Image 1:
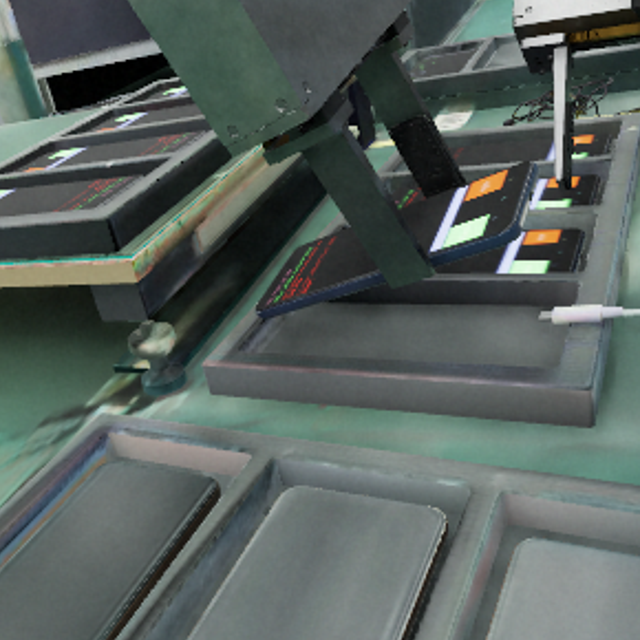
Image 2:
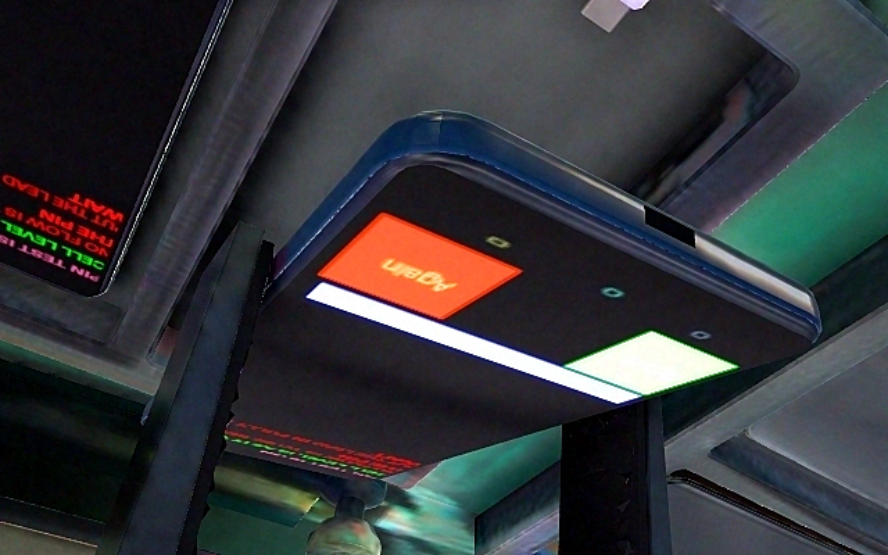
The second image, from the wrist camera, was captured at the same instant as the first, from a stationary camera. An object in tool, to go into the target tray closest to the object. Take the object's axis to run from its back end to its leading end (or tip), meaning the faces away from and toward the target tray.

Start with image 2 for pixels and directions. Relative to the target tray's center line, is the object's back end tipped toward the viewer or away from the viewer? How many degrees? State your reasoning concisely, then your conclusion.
If it were straight, the object would be seen about 50° from end-on
It's seen about 69° from end-on
Its back end leans 69 - 50 = 19° away from the viewer, so its leading end points toward the viewer
Answer: Away, 19°

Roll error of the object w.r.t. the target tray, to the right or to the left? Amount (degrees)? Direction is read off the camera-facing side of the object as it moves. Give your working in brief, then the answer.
Across its leading end, its midline runs from (223, 312) to (516, 405)
Matched to the target tray, that would run from (223, 313) to (517, 404)
So it's rolled about 1° to the right
Answer: Right, 1°

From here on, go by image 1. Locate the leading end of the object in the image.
(392, 251)

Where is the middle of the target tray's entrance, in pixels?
(404, 316)

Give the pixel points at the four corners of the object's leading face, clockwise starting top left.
(301, 257), (542, 170), (521, 243), (258, 324)

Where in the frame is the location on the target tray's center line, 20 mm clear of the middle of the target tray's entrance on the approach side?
(399, 285)

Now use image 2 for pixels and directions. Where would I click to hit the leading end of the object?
(384, 363)

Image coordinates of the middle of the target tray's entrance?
(409, 247)

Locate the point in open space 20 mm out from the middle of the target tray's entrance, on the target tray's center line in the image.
(403, 300)

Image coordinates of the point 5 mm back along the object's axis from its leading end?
(381, 385)

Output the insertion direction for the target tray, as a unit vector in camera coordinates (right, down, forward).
[0.04, -0.67, 0.74]

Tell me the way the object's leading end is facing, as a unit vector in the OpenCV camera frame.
[0.10, -0.87, 0.48]

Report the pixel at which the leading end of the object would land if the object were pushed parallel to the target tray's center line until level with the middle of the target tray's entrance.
(400, 247)

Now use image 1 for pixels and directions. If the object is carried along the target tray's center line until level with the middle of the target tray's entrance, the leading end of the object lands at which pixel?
(402, 314)
